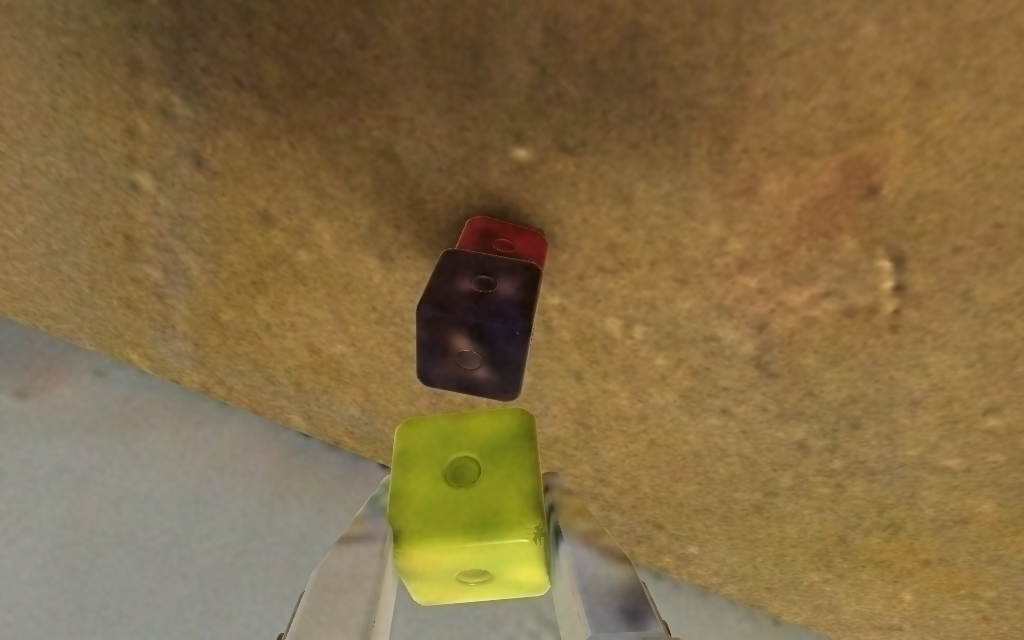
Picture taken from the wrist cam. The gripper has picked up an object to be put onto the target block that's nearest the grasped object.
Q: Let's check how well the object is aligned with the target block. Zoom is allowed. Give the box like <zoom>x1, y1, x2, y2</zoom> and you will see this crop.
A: <zoom>330, 180, 750, 600</zoom>
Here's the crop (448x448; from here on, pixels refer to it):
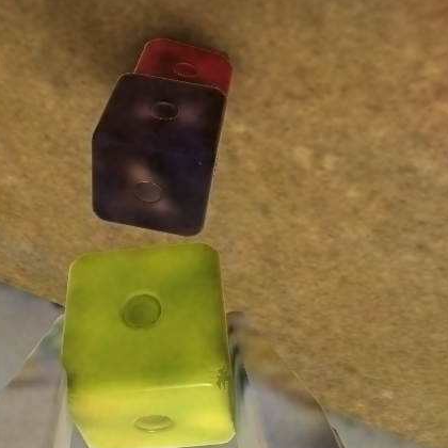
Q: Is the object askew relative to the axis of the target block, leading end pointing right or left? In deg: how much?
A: 13° left
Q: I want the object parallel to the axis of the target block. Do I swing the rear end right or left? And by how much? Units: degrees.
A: 13° left
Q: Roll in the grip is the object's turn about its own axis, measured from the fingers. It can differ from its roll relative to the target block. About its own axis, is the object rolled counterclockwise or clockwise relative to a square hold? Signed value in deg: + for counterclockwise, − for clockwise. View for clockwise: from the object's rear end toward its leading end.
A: 9
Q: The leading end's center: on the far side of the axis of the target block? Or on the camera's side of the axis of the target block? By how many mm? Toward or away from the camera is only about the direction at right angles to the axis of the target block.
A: 2 mm to the camera's side
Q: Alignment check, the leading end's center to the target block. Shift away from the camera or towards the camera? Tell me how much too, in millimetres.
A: 2 mm away
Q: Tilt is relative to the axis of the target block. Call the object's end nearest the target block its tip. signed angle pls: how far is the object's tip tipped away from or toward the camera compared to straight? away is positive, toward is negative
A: -2°
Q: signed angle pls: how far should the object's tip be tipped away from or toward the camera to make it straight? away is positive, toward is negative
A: +2°
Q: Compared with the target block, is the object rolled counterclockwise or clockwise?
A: Counterclockwise
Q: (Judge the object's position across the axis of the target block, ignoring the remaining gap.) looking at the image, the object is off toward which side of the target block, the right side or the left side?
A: the right side
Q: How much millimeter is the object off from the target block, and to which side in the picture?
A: 8 mm to the right
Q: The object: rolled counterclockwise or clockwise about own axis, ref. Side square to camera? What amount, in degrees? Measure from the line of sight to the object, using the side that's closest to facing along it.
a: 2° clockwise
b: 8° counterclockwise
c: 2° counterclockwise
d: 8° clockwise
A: b
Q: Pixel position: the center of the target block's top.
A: (147, 193)
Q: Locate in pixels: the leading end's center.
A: (152, 283)
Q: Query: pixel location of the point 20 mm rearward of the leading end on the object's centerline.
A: (153, 357)
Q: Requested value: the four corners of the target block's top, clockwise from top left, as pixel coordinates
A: (90, 138), (211, 161), (198, 242), (91, 221)
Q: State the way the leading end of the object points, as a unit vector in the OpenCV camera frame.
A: [-0.05, -0.72, 0.70]
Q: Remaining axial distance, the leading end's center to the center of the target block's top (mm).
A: 31 mm
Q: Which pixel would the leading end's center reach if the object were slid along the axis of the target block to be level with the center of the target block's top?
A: (175, 196)
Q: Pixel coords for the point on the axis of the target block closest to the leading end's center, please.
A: (120, 278)
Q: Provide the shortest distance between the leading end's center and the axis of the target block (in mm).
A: 8
